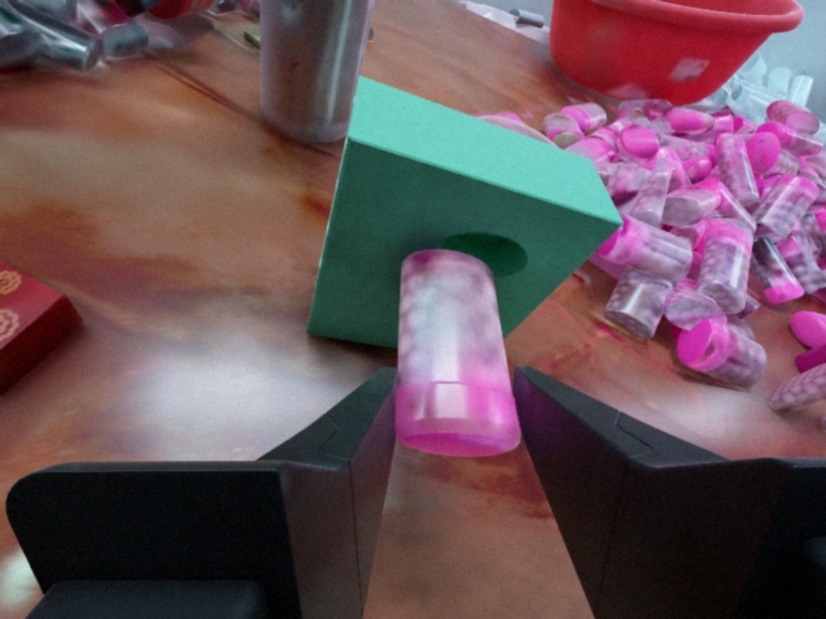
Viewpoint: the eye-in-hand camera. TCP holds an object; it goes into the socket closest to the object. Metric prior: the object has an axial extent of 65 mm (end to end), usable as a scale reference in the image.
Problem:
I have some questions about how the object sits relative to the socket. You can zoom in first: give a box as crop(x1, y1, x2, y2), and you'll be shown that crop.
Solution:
crop(270, 160, 600, 490)
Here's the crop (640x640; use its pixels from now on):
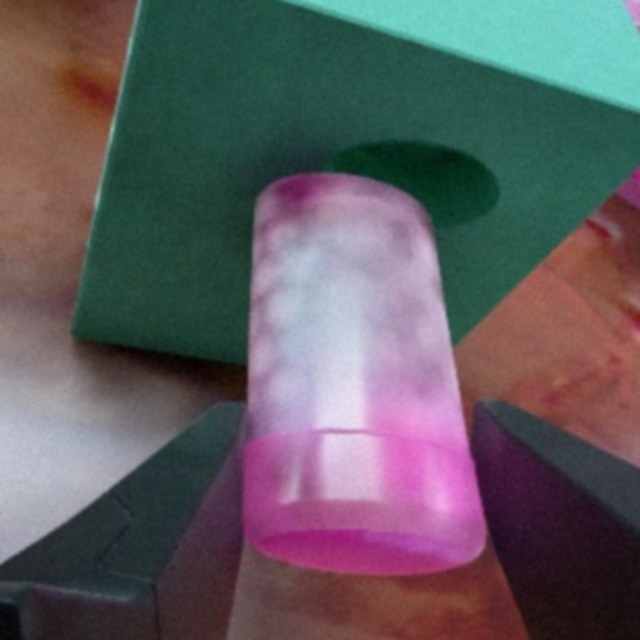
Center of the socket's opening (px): [415, 183]
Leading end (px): [347, 209]
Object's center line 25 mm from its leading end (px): [354, 320]
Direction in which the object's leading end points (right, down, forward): [0.01, -0.82, 0.57]
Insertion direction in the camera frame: [-0.01, -0.81, 0.59]
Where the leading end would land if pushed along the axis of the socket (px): [345, 190]
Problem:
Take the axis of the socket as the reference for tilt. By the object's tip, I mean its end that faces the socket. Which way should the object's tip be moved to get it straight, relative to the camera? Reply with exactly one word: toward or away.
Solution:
away
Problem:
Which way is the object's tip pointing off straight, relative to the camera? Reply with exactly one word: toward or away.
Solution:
toward
